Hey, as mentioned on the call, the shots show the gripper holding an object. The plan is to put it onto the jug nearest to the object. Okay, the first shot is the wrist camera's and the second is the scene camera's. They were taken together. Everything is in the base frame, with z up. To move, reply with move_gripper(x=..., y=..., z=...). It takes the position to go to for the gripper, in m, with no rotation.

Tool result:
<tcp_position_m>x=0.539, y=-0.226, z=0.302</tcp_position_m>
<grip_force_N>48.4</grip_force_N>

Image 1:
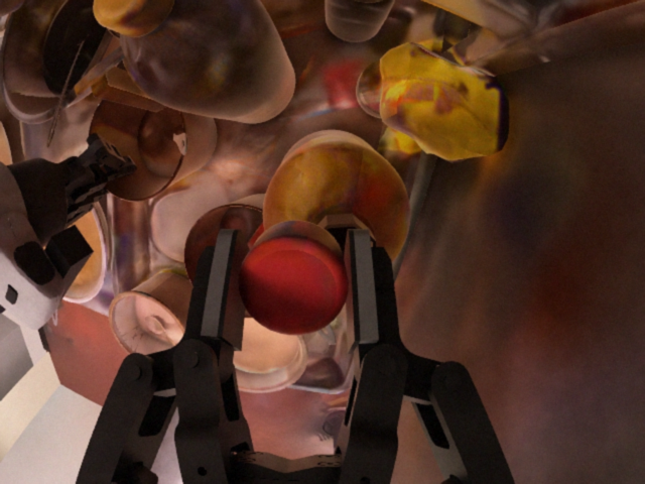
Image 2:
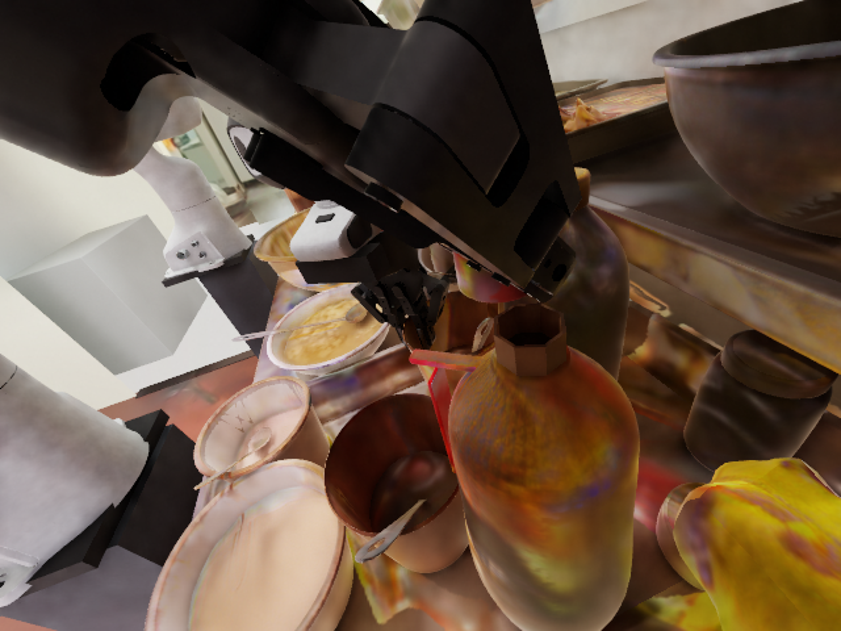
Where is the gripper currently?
x=0.539, y=-0.226, z=0.302
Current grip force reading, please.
48.4 N
